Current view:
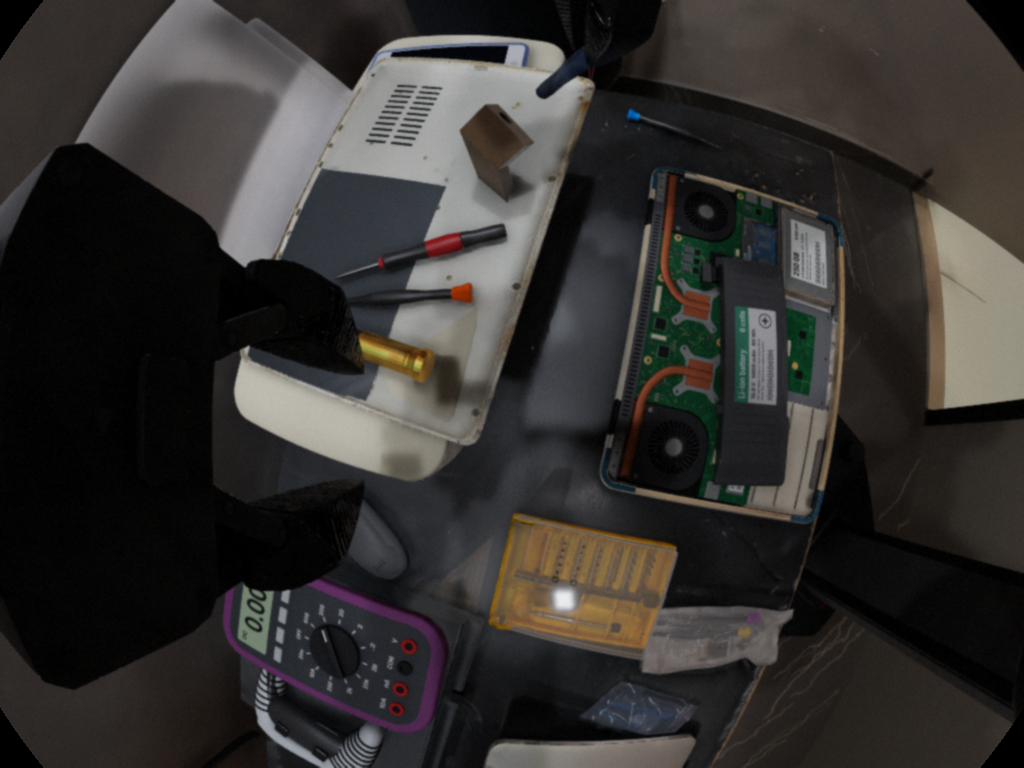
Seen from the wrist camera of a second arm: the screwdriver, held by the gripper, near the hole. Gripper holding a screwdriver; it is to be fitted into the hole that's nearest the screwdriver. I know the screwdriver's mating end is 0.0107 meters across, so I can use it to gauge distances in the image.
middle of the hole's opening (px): (505, 118)
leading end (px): (538, 96)
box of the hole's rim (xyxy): [499, 112, 511, 124]
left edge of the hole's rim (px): (499, 112)
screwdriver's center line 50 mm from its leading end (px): (596, 49)
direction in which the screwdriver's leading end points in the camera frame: [-0.70, 0.42, 0.58]
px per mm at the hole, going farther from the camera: 0.3
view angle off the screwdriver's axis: 82°
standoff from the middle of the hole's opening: 26.6 mm
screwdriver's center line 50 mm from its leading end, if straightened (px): (595, 49)
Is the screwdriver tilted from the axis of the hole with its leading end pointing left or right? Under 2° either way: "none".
none
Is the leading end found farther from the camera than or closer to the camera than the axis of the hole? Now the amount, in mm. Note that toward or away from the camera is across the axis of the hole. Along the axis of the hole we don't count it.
Unclear from this view: probably between 8.0 mm closer and 5.0 mm farther. I'd look again from closer, or from another side.
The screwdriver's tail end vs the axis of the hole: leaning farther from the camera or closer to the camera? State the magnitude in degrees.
farther, 1°
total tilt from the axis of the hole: 1°
